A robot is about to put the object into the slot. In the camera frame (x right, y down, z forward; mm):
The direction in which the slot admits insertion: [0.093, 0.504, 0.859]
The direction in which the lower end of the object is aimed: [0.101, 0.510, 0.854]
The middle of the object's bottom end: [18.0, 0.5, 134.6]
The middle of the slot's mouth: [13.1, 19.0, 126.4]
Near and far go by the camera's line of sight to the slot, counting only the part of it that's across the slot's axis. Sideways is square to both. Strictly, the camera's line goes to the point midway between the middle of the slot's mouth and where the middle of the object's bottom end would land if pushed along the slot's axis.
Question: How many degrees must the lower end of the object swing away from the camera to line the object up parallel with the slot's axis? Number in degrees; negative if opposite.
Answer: 0

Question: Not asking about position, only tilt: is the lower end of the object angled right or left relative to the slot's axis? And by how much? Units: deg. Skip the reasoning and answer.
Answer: 0 deg

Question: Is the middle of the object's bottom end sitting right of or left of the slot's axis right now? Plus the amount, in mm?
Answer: Right, 3.5 mm

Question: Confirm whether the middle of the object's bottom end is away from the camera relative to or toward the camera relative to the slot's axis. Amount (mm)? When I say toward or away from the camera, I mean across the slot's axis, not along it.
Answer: Away, 20.4 mm
